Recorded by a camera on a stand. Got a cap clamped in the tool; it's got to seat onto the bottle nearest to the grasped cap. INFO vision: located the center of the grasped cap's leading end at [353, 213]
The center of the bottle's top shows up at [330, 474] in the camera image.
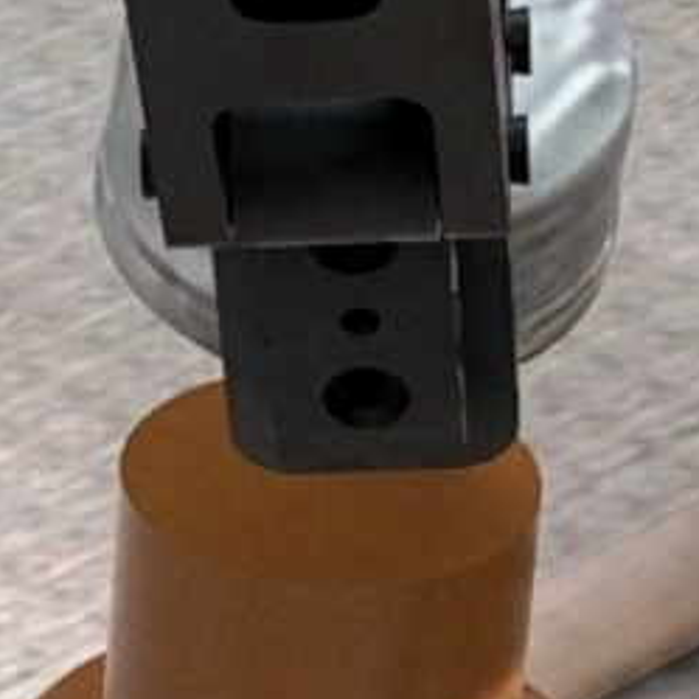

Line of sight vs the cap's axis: 47°
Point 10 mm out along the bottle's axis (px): [338, 366]
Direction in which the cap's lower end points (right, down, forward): [-0.12, 0.71, 0.70]
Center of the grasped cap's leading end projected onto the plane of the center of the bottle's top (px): [334, 500]
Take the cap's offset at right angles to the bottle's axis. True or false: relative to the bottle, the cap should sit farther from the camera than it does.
True
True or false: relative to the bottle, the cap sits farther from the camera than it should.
False
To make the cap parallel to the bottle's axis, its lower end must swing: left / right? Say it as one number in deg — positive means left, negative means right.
-4
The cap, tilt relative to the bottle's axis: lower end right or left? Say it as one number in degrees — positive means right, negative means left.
-4
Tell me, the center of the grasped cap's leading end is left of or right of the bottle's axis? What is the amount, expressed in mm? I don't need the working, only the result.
Right, 0.4 mm
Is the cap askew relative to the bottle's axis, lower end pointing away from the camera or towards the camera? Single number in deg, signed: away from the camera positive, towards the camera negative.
+14
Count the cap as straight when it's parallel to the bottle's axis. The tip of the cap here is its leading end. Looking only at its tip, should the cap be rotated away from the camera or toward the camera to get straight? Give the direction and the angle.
Toward the camera, 14°
